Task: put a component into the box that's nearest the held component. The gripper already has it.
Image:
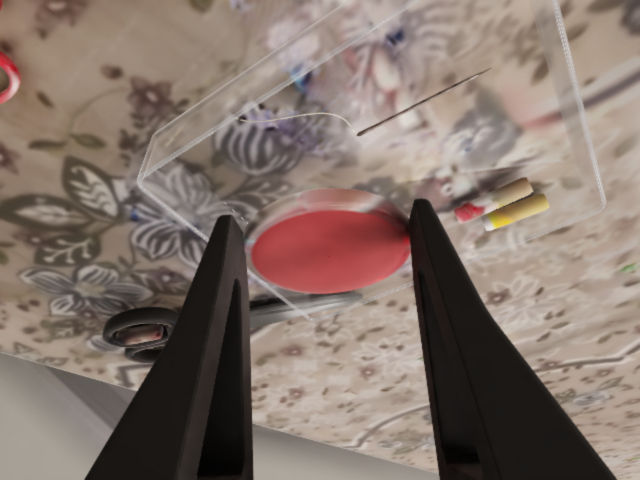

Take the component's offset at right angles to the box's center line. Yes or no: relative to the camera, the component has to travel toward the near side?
Yes
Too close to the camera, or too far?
Too far.
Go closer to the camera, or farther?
Closer.
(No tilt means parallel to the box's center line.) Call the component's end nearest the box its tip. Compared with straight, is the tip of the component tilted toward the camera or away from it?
The tip is tilted 9.0° toward the camera.
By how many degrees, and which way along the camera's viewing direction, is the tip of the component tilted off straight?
9.0° toward the camera
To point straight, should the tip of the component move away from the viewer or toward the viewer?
away
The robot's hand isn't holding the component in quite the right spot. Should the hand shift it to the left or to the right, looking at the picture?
It should shift it to the right.
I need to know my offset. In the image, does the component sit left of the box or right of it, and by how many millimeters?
Left of it, 17 mm
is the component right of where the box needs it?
no
